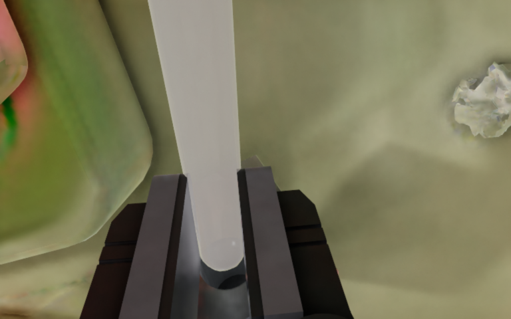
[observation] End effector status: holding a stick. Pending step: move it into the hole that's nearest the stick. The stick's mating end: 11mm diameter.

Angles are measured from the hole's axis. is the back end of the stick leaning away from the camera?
yes
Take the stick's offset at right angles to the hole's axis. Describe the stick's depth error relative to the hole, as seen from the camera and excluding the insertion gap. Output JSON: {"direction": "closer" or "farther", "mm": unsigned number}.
{"direction": "closer", "mm": 4}
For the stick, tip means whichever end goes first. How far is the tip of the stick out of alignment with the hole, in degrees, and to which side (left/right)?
10 degrees, left
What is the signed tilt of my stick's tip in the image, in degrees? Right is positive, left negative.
-10°
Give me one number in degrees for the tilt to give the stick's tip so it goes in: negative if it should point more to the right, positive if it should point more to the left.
-10°
